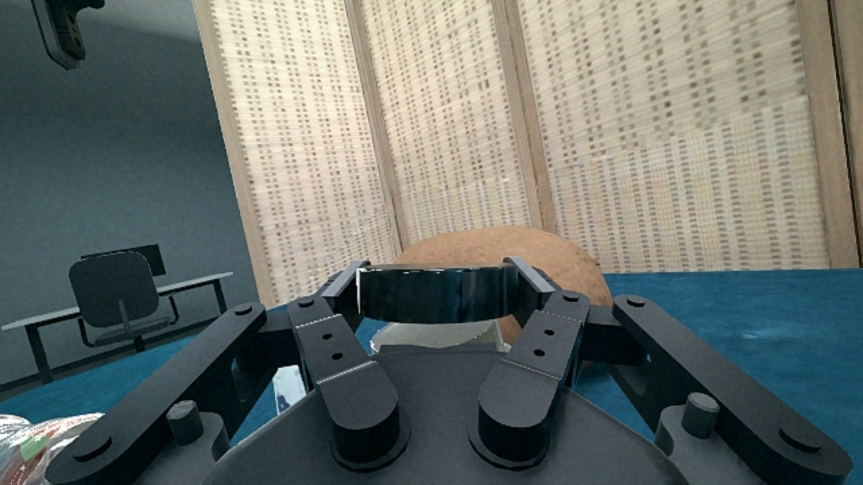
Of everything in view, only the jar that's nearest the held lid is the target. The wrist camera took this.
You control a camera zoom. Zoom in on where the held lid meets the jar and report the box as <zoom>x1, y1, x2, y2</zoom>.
<zoom>310, 175, 620, 485</zoom>
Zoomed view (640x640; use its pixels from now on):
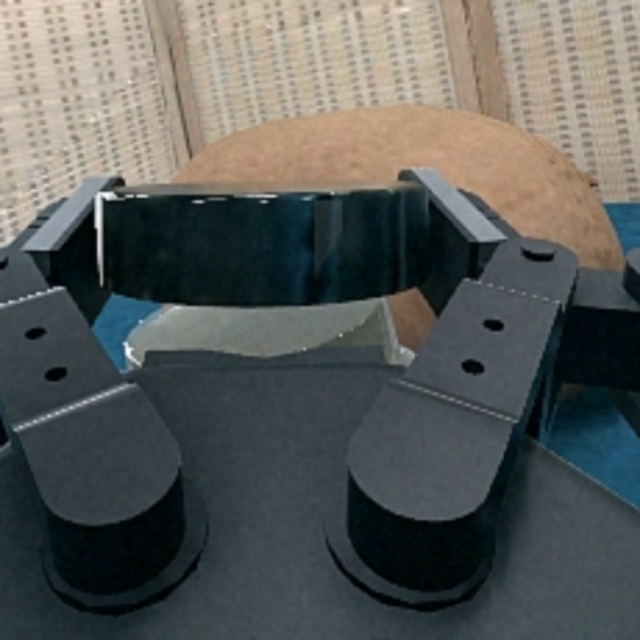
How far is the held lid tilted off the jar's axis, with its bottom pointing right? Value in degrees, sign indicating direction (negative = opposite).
-11
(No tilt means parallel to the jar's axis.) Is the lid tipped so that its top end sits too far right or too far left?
right
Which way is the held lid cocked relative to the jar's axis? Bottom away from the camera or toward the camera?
toward
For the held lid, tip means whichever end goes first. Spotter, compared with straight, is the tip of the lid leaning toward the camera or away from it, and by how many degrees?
Toward the camera, 6°
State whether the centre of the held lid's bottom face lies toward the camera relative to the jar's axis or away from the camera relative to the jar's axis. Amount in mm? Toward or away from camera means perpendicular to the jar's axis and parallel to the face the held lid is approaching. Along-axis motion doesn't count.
12 mm toward
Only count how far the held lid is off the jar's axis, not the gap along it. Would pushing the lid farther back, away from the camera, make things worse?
No
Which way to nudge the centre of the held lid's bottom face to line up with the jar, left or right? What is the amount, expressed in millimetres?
4 mm left
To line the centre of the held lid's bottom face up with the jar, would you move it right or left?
left
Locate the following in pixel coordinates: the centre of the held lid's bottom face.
(263,272)
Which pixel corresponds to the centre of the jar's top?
(253,309)
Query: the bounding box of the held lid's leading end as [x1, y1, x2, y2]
[97, 250, 430, 308]
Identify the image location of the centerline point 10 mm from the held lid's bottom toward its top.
(262,222)
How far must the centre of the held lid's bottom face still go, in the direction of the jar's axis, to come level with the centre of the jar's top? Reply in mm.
11 mm
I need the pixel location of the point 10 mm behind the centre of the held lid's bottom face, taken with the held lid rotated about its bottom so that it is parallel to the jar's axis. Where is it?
(252,224)
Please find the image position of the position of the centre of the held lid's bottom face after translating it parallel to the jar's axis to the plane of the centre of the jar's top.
(274,324)
